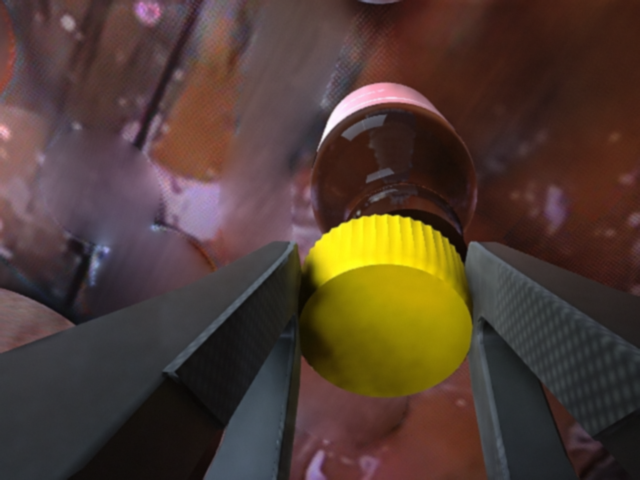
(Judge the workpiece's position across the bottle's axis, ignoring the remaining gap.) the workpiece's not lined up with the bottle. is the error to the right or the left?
to the left
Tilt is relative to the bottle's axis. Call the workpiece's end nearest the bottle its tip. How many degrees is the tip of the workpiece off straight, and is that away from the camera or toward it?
10°, toward the camera
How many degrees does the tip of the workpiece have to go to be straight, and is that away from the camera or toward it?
10°, away from the camera
